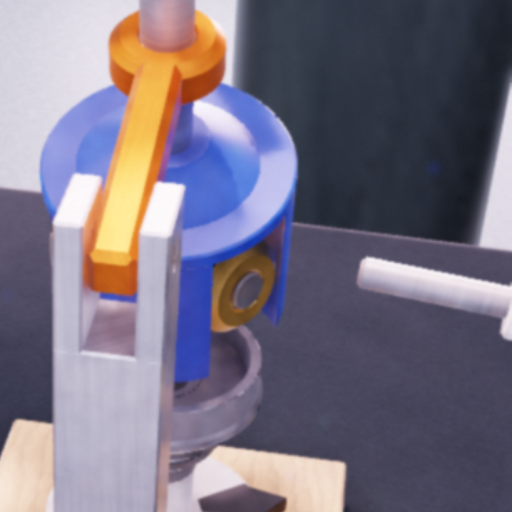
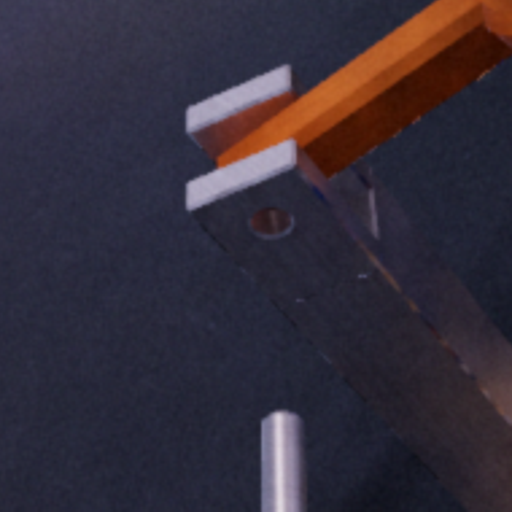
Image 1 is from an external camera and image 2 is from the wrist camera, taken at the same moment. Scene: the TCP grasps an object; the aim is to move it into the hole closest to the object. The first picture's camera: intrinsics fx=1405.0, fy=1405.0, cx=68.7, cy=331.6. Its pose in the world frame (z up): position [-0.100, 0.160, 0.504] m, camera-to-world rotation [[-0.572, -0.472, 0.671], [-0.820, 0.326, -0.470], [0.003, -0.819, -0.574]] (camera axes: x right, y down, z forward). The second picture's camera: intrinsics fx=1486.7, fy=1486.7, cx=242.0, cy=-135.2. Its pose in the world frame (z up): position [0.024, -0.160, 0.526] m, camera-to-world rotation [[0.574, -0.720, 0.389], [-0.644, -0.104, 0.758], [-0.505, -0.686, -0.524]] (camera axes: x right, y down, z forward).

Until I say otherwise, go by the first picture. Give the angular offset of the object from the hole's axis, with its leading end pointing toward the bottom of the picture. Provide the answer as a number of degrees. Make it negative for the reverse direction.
-5
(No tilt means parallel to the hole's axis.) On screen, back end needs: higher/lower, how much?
Higher, 5°
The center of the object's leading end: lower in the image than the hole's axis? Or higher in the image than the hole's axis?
higher
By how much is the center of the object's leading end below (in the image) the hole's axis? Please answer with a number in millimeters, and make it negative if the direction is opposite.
-0.7
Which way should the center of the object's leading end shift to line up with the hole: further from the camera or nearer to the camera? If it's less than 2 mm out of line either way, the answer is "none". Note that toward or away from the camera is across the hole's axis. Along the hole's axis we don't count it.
none
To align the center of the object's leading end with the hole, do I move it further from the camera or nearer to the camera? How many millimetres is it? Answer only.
0.4 mm nearer
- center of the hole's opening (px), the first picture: (175, 253)
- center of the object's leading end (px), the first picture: (358, 271)
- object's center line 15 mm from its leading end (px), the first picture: (438, 288)
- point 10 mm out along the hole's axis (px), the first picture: (226, 259)
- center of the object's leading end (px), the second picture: (282, 417)
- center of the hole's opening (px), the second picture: (271, 222)
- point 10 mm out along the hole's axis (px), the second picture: (273, 274)
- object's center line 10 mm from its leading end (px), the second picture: (284, 487)
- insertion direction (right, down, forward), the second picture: [-0.02, -0.60, 0.80]
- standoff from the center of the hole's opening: 35.1 mm
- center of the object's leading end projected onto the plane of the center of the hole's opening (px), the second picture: (273, 220)
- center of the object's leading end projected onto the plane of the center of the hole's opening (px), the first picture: (175, 250)
